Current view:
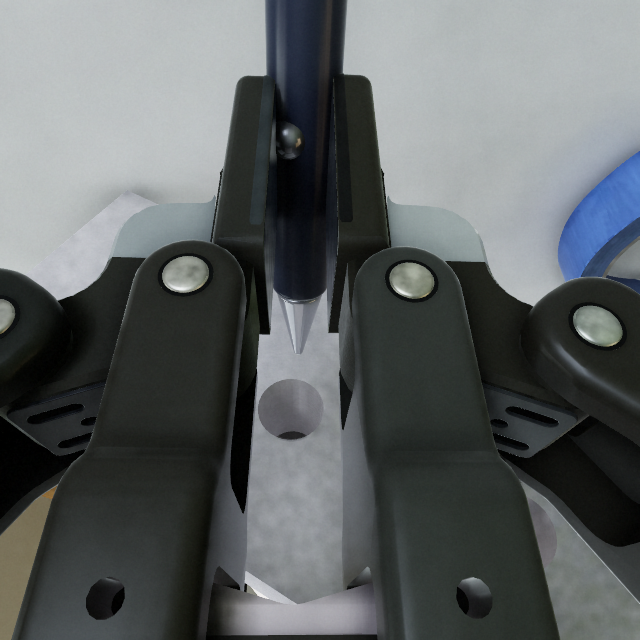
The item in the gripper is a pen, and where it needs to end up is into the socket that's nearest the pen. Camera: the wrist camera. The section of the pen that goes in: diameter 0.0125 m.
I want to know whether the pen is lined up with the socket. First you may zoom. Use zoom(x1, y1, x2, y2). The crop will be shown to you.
zoom(100, 80, 490, 470)
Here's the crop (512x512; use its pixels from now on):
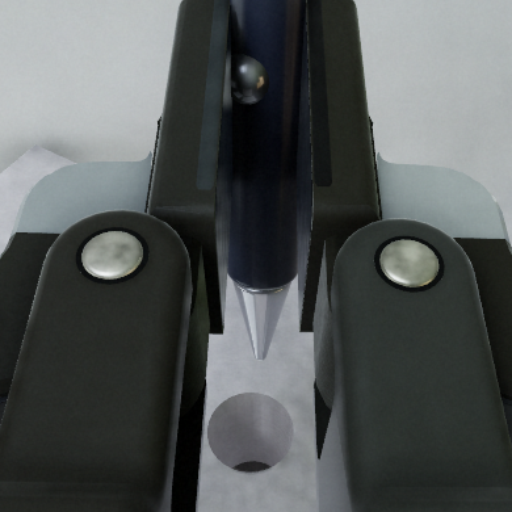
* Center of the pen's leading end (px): (260, 357)
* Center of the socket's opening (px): (250, 430)
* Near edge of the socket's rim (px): (251, 472)
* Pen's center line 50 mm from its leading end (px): (266, 89)
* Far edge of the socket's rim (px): (250, 392)
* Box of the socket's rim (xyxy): [207, 392, 293, 472]
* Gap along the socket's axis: 23 mm
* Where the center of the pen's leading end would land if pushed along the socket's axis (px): (260, 412)

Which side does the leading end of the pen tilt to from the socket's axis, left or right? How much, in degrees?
Left, 1°

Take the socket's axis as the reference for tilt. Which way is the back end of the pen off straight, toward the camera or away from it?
Away from the camera, by 16°.

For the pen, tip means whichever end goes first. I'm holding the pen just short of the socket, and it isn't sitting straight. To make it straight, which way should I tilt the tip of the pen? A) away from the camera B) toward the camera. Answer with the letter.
A

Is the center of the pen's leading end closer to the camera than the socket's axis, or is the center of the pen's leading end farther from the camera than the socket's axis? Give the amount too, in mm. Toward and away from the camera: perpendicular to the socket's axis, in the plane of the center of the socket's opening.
Farther, 4 mm

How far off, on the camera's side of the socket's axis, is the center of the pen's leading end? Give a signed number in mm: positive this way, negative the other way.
-4

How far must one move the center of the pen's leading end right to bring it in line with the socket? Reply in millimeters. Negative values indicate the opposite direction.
-2

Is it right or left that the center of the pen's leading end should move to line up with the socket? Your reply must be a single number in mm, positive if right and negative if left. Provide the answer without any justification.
-2
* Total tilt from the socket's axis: 16°
